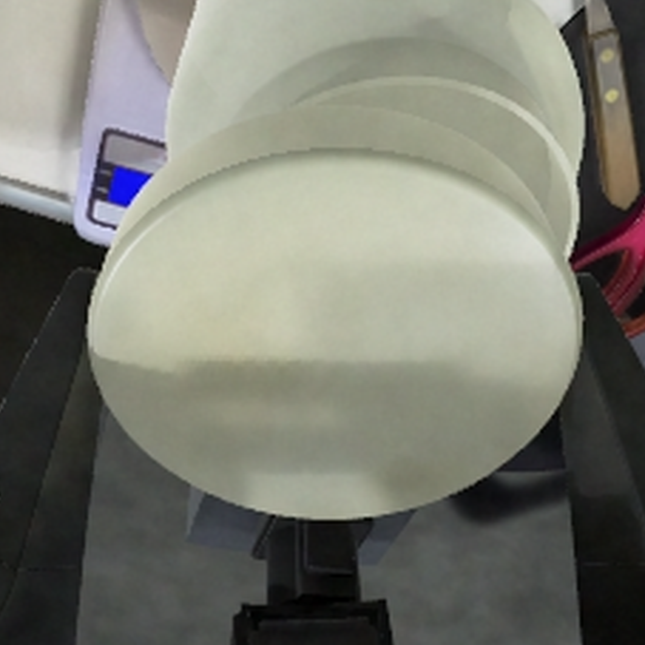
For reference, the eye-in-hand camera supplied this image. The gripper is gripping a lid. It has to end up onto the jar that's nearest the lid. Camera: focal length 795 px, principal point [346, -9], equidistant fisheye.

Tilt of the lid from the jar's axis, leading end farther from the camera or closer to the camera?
Farther

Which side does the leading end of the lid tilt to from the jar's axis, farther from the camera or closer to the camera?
Farther

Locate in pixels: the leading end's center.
[334, 314]

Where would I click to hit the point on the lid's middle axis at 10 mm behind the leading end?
[336, 352]

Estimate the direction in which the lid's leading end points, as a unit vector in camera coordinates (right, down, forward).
[-0.04, -0.26, 0.96]

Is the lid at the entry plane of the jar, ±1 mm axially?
No

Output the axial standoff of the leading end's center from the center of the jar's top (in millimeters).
18.1

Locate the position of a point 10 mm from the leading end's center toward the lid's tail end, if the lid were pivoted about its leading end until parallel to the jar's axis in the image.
[337, 356]

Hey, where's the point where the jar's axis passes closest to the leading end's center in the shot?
[409, 310]

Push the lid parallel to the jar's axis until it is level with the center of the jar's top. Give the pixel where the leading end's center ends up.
[329, 249]
